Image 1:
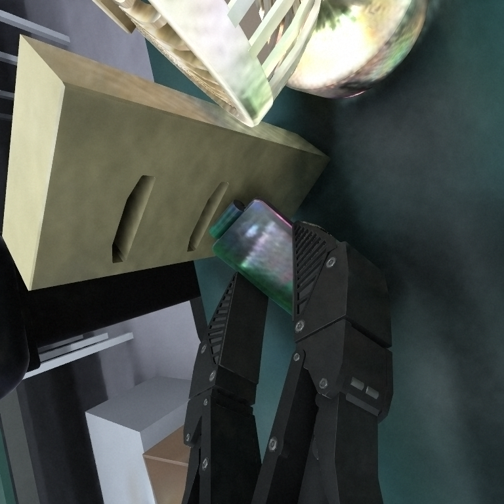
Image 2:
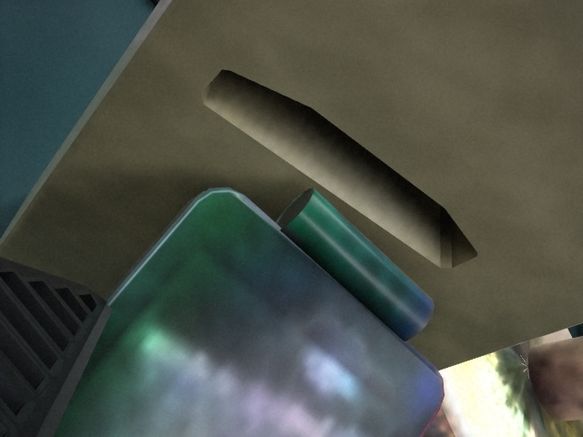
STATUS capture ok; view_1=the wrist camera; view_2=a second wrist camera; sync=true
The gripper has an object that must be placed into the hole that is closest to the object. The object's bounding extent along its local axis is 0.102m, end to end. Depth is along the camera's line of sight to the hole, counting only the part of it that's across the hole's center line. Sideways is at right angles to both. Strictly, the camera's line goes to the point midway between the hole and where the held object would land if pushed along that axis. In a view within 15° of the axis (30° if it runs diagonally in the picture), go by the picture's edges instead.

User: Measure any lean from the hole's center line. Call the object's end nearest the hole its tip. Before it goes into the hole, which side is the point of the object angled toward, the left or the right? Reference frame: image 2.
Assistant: It's angled toward the right.
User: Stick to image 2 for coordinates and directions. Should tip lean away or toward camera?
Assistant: away
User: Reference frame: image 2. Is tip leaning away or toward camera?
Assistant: toward
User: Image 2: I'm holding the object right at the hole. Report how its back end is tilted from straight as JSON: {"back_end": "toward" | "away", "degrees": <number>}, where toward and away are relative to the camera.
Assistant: {"back_end": "away", "degrees": 19}
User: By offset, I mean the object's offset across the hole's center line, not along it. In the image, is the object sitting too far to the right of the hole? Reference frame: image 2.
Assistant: Yes
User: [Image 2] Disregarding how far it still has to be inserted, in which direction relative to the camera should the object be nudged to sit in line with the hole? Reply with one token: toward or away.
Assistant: toward
